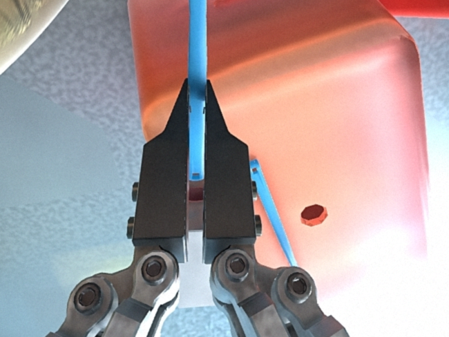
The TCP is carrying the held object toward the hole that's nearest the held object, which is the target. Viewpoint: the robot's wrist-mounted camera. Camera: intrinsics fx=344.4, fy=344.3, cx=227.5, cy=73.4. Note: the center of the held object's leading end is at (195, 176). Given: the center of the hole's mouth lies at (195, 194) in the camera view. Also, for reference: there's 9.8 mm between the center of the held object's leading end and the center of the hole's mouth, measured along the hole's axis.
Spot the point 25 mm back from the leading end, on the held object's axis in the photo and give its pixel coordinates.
(195, 146)
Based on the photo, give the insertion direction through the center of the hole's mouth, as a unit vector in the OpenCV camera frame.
[-0.04, 0.92, 0.38]
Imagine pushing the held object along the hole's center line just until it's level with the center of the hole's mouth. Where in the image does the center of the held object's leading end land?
(195, 191)
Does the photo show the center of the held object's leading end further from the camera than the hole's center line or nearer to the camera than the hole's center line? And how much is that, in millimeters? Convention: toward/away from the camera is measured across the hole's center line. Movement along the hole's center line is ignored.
1.9 mm further
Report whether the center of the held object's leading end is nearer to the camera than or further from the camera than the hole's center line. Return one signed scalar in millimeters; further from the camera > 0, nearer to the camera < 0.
+1.9
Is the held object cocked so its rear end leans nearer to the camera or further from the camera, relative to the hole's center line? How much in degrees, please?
20° nearer
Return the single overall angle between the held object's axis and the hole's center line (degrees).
20
